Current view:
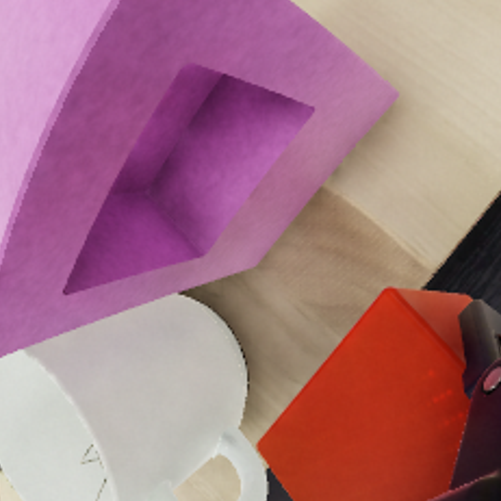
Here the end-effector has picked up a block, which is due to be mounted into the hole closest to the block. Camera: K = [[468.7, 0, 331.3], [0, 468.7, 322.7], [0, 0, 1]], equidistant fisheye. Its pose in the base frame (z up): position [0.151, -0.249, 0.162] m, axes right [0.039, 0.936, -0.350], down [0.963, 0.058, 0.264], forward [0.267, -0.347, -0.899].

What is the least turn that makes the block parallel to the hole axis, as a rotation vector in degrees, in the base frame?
[-14, 13, -6]
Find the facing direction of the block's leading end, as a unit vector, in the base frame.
[-0.59, -0.74, -0.32]
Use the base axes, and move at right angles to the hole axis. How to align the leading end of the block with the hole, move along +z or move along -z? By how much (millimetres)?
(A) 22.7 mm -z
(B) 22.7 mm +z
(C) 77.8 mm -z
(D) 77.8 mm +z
B
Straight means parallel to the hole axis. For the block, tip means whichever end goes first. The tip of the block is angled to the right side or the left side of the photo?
It is angled to the right side.
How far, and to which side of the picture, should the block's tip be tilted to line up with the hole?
3° to the left
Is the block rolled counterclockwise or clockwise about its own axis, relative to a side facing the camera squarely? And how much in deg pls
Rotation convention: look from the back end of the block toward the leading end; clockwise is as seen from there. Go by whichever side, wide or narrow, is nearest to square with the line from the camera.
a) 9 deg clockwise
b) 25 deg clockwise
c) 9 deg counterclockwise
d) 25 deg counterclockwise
d
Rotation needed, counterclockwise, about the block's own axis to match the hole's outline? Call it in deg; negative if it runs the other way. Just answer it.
1
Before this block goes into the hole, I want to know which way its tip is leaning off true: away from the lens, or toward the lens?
Away from the lens
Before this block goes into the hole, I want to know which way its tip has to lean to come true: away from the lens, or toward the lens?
Toward the lens
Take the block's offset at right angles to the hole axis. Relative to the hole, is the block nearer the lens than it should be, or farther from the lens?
Farther
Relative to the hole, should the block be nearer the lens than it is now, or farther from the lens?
Nearer
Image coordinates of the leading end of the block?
[368, 362]
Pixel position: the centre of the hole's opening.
[196, 188]
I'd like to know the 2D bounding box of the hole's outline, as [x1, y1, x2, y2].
[59, 61, 317, 297]
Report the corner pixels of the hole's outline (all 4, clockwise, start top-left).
[186, 61], [317, 108], [204, 257], [59, 297]
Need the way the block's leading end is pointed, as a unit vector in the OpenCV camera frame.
[-0.60, -0.70, 0.39]
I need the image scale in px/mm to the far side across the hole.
2.0
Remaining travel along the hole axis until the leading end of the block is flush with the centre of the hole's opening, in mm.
55.1 mm
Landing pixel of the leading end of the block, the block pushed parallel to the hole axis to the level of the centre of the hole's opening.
[226, 216]
